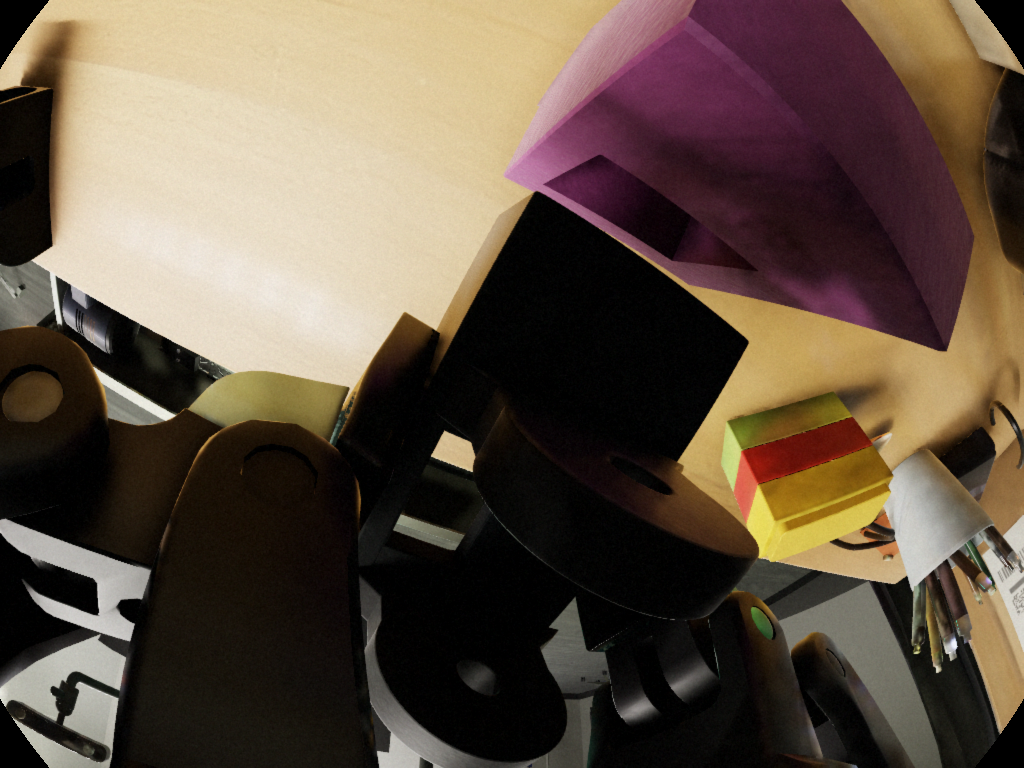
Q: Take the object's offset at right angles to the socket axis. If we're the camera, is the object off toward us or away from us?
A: toward us

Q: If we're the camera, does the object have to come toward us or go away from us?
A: away from us

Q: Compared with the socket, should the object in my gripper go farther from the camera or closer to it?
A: It should go farther from the camera.

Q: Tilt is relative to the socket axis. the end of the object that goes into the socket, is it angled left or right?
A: right
